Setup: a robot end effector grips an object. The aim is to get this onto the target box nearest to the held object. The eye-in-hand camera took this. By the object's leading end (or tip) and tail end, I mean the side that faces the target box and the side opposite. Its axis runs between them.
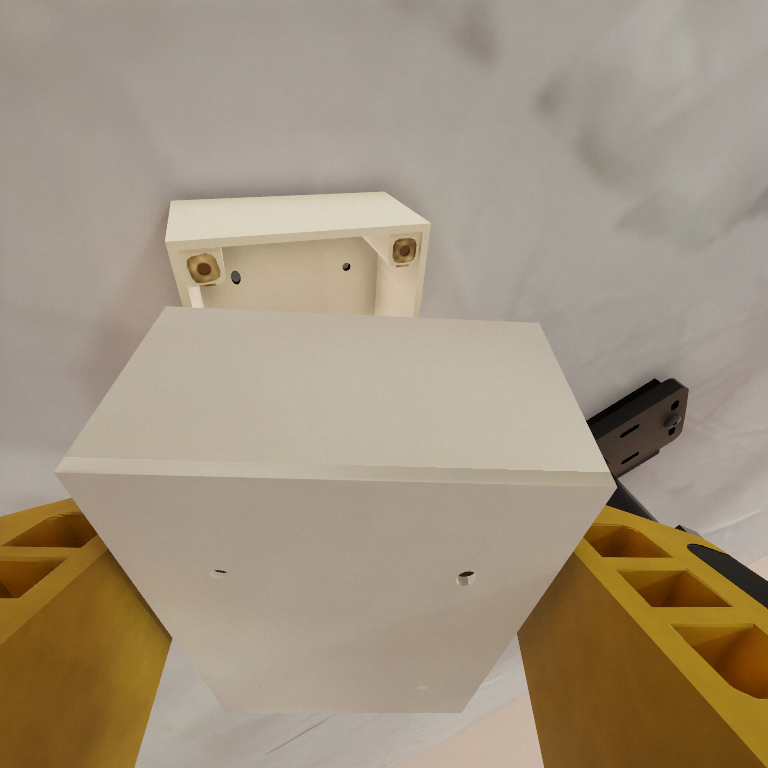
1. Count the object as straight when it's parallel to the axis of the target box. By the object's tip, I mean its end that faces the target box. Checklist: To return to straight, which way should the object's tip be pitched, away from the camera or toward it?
The tip should be pitched 3.5° toward the camera.
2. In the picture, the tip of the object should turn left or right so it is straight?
left
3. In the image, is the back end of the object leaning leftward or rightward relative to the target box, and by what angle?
Leftward, 19.3°
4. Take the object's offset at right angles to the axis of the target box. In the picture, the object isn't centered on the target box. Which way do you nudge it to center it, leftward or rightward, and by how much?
Rightward, 0.9 mm
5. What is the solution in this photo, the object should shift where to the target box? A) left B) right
B
